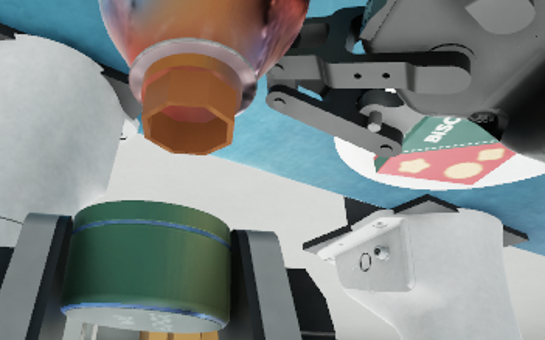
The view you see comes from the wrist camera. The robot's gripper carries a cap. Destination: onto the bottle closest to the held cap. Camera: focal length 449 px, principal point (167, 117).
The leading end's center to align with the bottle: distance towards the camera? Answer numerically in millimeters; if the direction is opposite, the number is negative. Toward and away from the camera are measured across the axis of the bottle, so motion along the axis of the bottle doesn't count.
-9.9
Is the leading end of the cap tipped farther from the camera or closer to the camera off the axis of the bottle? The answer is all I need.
Closer
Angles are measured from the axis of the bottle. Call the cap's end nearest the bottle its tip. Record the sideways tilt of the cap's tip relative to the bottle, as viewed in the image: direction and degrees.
Left, 2°
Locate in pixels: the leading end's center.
(152, 228)
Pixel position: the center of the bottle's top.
(187, 130)
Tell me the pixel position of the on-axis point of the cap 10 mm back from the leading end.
(146, 286)
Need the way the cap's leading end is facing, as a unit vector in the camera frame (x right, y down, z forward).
[0.08, -0.85, 0.52]
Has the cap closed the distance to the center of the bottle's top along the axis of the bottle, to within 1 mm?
No
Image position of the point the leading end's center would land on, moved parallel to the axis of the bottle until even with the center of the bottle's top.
(168, 103)
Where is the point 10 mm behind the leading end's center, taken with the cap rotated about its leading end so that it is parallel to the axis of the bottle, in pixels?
(145, 284)
